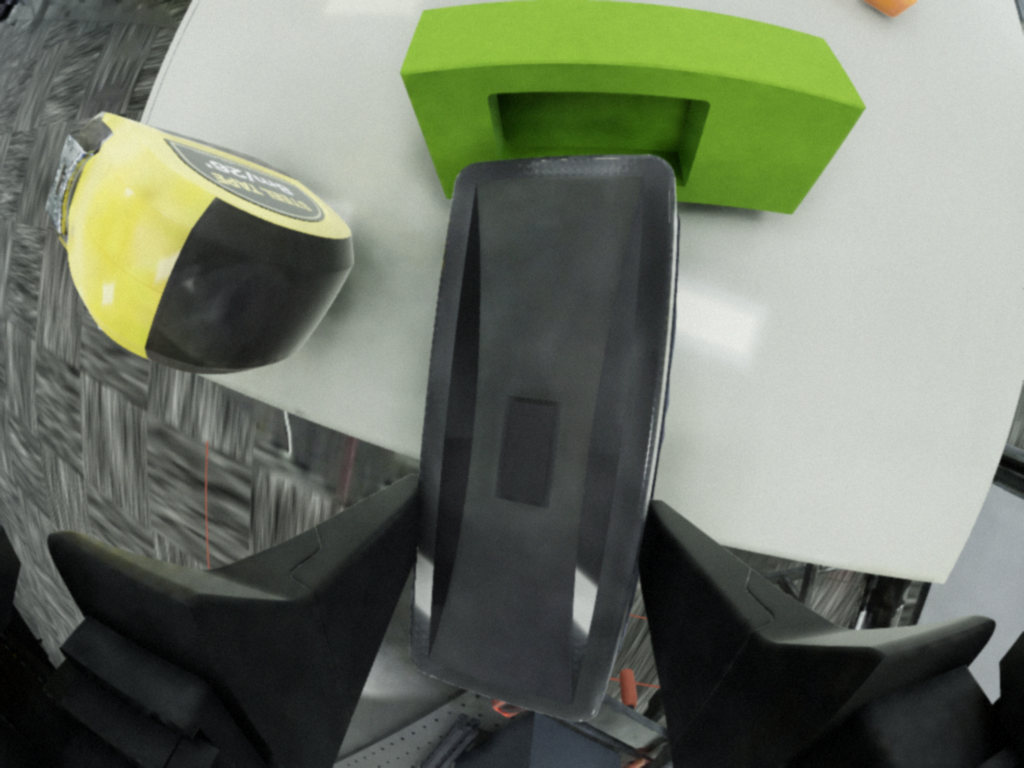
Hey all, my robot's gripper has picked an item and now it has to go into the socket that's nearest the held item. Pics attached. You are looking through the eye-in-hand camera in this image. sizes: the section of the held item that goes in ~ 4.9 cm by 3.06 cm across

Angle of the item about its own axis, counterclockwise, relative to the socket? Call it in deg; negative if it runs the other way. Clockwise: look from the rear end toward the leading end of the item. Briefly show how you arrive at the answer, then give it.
Across its leading end, its midline runs from [489, 186] to [672, 184]
Matched to the socket, that would run from [483, 177] to [670, 194]
So it's rolled about 14° counterclockwise
Final answer: +14
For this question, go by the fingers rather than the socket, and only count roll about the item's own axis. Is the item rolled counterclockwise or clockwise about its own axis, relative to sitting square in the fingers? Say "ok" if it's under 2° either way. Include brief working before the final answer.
Across its leading end, its midline runs from [489, 186] to [672, 184]
Square in the fingers, that would run from [482, 173] to [668, 197]
So it's rolled about 19° counterclockwise
Final answer: Counterclockwise
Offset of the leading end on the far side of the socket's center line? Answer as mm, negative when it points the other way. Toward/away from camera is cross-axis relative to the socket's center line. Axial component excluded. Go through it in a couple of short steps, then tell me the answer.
Leading end at [576, 182], socket at [598, 141]
Gap along the axis ≈ 9.7 mm
Pushed straight in, it lands at [575, 154]
Its miss has a component of 12.3 px to the far side
Scale that way ≈ 2.73 px/mm
Offset = 12.3 / 2.73 = 4.5 mm
Final answer: +4.5
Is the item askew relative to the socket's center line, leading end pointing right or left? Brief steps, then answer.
Leading end at [576, 182]
50 mm back along its center line: [556, 393]
If it were straight, that would be at [579, 388]
The difference has a component of 26.3 px left
At about 4.79 px/mm, that's 26.3 / 4.79 = 5.5 mm
Its rear end leans asin(5.5 / 50) = 6° that way, so its leading end points right
Final answer: Right
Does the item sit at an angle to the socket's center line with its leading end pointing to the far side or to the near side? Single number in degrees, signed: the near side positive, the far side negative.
+14
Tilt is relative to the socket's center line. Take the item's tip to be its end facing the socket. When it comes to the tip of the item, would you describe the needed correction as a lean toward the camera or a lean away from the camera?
Away
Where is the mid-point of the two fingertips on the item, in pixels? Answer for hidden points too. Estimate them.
[525, 508]
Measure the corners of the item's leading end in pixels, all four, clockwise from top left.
[463, 159], [669, 151], [673, 210], [511, 208]
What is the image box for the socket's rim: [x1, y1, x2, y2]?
[486, 93, 714, 186]
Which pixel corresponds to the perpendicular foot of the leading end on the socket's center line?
[601, 170]
